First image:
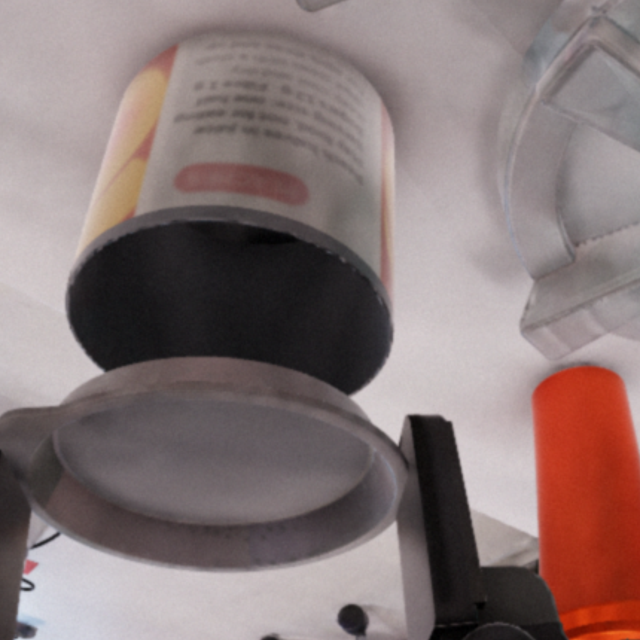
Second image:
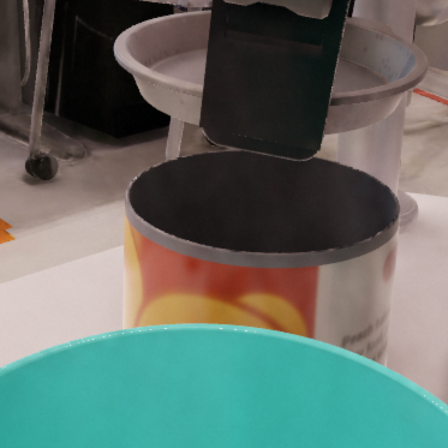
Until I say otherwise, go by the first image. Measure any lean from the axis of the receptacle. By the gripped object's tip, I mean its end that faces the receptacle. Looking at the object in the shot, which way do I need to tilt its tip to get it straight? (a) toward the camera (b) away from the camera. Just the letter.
a
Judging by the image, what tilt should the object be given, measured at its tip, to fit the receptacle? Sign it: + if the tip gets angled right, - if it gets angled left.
4.7°
